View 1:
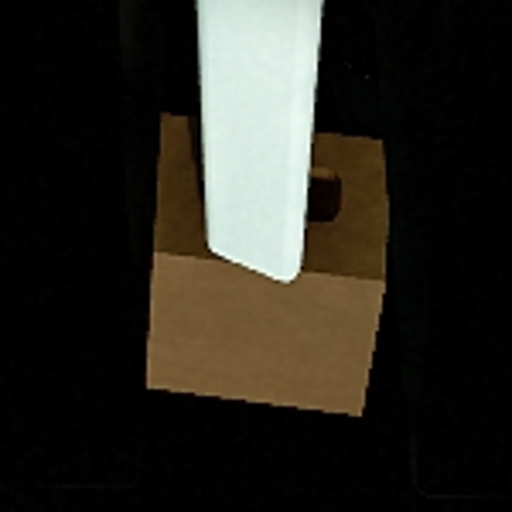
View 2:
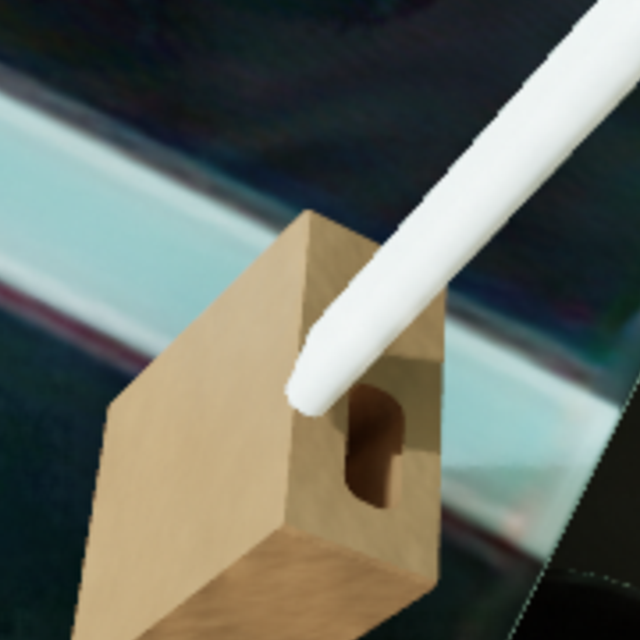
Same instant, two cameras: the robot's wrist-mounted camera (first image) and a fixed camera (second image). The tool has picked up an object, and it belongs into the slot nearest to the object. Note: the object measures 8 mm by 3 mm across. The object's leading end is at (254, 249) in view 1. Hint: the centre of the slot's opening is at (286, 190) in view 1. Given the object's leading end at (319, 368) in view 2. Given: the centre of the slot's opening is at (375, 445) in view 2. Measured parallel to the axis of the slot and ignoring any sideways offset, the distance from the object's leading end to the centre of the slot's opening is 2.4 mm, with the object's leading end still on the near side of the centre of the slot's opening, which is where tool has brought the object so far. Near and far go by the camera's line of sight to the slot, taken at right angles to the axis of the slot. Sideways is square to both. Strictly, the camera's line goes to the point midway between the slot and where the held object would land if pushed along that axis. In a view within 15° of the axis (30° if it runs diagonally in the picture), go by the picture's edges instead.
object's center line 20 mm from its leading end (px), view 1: (255, 160)
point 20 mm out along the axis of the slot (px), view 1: (295, 77)
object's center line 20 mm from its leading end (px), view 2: (479, 191)
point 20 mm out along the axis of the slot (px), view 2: (562, 299)
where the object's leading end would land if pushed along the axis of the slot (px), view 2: (299, 385)
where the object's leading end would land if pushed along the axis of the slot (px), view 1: (253, 261)
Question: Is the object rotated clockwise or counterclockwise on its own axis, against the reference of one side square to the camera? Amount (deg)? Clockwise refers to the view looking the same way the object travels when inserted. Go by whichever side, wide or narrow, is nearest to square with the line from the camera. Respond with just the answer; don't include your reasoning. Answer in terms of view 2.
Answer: counterclockwise, 15°
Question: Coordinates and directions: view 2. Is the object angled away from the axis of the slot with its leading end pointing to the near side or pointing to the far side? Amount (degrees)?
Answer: far side, 3°
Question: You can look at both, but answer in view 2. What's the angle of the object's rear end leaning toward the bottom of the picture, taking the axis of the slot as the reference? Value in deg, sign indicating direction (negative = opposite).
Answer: -5
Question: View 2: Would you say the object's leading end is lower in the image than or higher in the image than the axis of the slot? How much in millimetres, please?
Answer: higher, 6.3 mm
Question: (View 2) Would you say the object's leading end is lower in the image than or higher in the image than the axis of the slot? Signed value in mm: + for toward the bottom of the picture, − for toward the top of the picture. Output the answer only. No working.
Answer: -6.3
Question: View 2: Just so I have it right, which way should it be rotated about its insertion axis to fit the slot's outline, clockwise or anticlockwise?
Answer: Anticlockwise
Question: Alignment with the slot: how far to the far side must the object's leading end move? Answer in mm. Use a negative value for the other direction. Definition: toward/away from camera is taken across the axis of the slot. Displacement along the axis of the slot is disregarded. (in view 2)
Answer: 1.9
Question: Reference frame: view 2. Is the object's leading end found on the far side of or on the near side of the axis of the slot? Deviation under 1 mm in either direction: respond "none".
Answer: near side
